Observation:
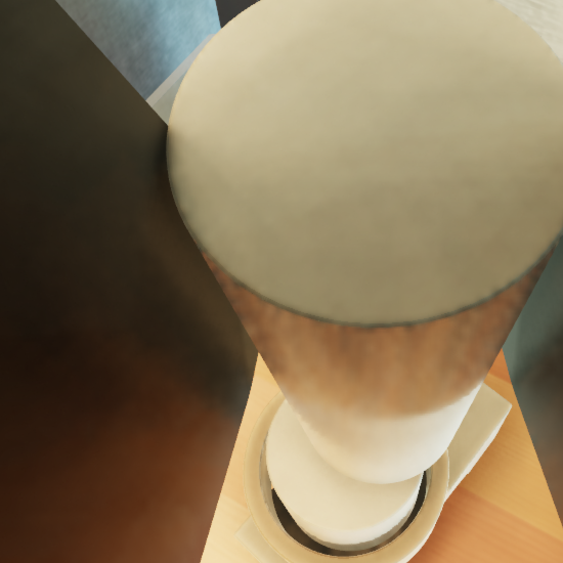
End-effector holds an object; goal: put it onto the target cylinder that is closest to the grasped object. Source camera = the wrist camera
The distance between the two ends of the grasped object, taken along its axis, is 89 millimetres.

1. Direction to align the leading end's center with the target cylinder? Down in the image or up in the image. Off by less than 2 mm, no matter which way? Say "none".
Down

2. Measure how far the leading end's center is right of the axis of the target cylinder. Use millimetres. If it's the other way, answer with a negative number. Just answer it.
6.2

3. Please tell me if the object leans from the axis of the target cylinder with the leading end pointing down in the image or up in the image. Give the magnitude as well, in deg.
Up, 5°

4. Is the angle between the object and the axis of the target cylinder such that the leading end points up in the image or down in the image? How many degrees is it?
Up, 5°

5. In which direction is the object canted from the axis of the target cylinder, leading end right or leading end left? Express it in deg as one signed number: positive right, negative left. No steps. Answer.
0

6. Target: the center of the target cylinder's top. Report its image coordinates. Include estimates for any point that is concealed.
[346, 445]

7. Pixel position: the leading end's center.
[380, 399]

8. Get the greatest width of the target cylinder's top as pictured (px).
167 px

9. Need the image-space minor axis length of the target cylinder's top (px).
158 px

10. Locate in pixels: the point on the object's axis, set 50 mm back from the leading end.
[379, 310]

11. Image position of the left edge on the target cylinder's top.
[265, 445]

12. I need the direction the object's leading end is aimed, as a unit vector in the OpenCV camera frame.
[0.01, 0.44, 0.90]

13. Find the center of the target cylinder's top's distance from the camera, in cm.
13.3 cm

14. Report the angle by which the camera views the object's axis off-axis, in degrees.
12°

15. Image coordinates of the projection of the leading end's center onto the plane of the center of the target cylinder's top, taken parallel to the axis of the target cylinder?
[380, 403]
